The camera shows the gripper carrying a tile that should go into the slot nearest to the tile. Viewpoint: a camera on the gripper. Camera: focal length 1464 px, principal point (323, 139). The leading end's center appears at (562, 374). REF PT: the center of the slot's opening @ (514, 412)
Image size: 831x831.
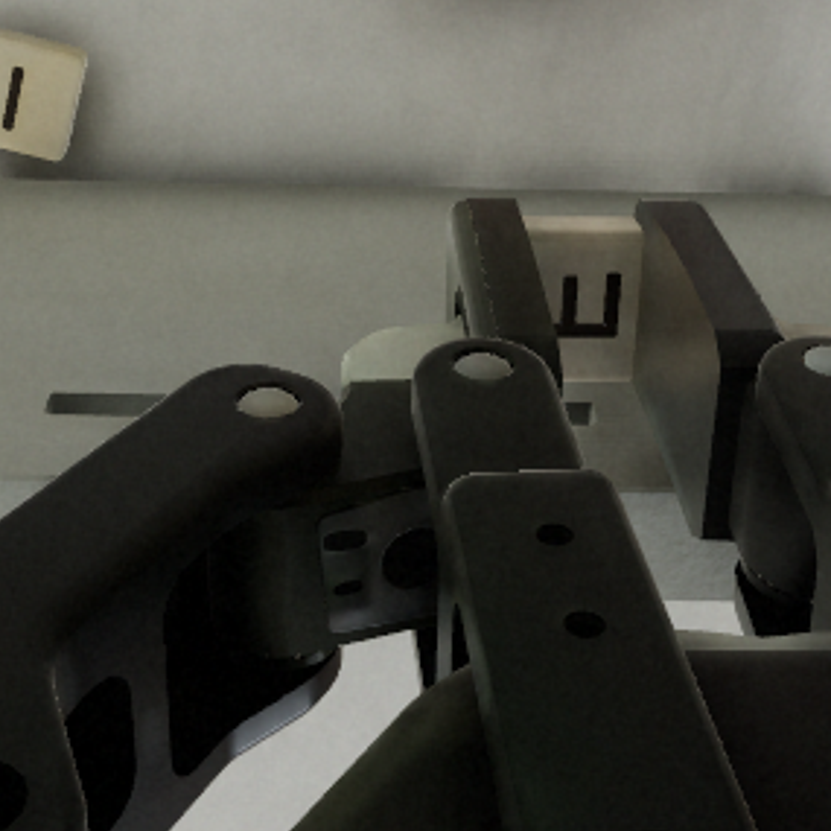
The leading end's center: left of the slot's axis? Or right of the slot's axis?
right

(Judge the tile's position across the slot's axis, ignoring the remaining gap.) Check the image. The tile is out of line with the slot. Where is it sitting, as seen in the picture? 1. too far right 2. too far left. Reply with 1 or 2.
1

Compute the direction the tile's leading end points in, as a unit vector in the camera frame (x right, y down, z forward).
[0.00, 0.95, 0.33]

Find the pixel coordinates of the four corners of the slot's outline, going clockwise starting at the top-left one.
(432, 399), (591, 402), (598, 425), (434, 422)

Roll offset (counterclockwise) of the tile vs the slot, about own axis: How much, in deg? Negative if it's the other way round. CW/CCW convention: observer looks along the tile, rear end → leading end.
0

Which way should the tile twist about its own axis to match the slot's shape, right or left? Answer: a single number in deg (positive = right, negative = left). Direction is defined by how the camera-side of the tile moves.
0

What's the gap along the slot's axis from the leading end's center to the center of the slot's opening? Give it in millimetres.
8.0 mm

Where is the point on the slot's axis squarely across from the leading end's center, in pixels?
(518, 354)

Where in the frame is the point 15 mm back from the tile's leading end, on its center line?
(569, 257)

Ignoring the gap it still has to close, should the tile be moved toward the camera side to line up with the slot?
No

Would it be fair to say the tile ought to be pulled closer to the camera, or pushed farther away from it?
pushed

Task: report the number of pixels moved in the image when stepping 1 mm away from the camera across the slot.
4.2

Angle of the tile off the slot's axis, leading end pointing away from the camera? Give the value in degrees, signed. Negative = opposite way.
-1

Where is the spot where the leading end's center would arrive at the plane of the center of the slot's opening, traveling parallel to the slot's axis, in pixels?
(557, 433)

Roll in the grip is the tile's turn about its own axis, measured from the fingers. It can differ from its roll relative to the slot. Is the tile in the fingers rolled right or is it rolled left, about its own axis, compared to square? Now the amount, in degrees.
left, 1°

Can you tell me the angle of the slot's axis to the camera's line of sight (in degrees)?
60°
